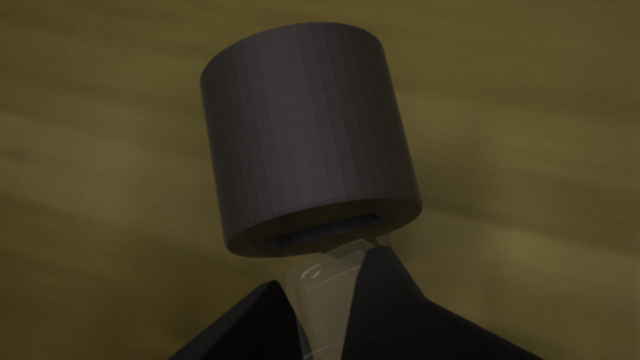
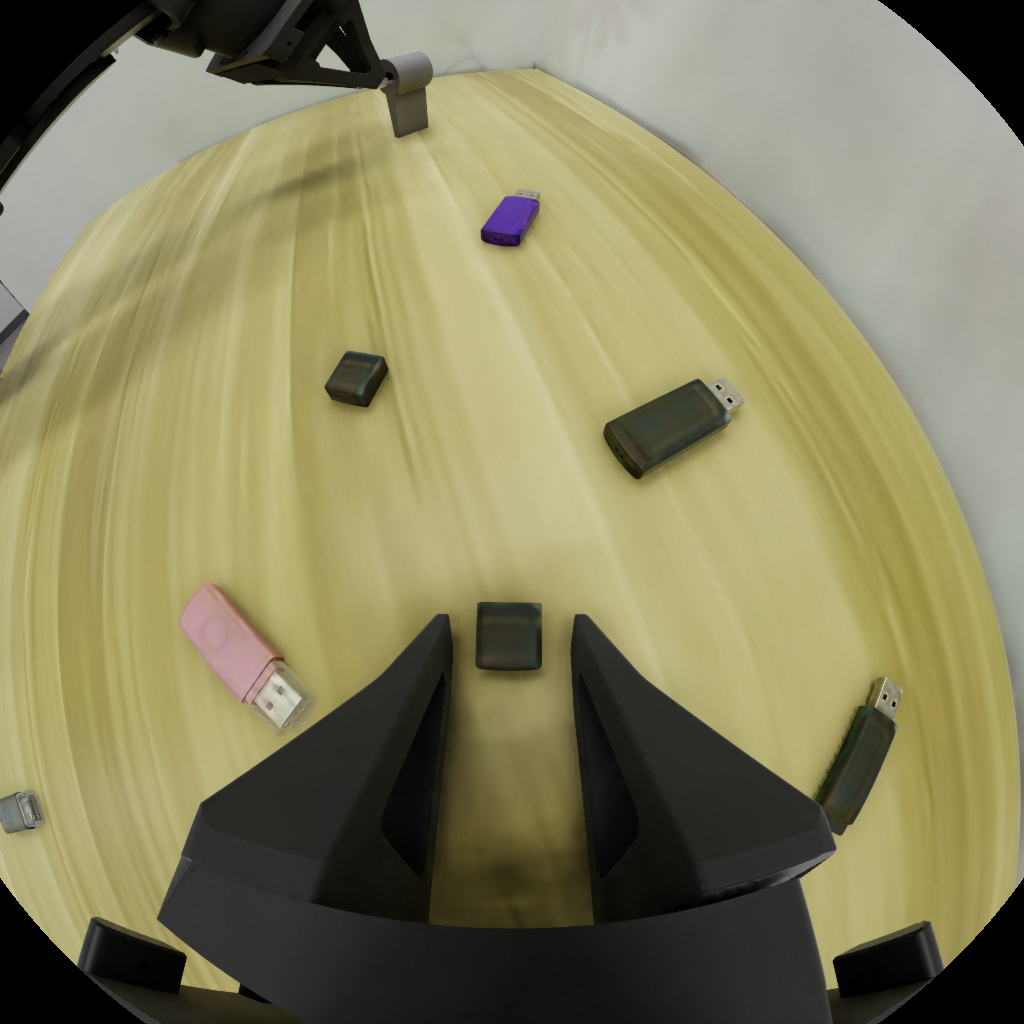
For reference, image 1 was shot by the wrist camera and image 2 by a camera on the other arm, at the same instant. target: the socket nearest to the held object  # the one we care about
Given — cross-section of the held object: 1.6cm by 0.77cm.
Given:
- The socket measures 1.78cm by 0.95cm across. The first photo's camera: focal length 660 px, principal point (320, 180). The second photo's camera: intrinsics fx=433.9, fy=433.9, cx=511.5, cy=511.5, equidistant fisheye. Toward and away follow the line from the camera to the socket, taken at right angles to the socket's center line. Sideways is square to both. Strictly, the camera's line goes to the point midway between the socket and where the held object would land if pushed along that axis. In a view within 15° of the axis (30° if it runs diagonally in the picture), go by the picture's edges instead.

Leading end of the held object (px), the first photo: (330, 259)
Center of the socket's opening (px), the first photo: (325, 231)
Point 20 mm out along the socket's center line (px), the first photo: (351, 358)
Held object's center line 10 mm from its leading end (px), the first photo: (343, 316)
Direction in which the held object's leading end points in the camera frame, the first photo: [-0.19, -0.81, 0.55]
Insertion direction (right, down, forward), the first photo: [-0.19, -0.93, 0.30]
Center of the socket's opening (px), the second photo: (386, 77)
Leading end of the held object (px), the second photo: (382, 83)
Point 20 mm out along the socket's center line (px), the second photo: (362, 85)
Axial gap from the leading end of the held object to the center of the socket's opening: 4 mm
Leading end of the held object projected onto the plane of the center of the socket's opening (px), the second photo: (386, 81)
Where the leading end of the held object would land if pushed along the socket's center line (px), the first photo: (326, 236)

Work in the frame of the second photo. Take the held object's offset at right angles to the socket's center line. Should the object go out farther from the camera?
No

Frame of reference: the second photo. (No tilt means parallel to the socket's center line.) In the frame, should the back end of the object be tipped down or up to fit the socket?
down

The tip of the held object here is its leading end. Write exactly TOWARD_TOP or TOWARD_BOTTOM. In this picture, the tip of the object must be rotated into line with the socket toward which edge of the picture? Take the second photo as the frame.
TOWARD_TOP

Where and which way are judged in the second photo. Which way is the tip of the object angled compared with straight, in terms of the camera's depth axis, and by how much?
Away from the camera, 8°

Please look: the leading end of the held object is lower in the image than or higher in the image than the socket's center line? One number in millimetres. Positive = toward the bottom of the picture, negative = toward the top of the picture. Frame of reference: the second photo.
3

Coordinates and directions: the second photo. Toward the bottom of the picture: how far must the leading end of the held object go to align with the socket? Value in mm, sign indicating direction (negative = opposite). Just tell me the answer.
-3

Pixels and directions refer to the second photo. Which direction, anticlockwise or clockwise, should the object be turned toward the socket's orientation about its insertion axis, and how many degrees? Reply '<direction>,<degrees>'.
clockwise,15

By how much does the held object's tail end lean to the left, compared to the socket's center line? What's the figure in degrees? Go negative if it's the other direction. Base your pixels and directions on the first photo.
-1

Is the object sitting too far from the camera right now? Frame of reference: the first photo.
Yes
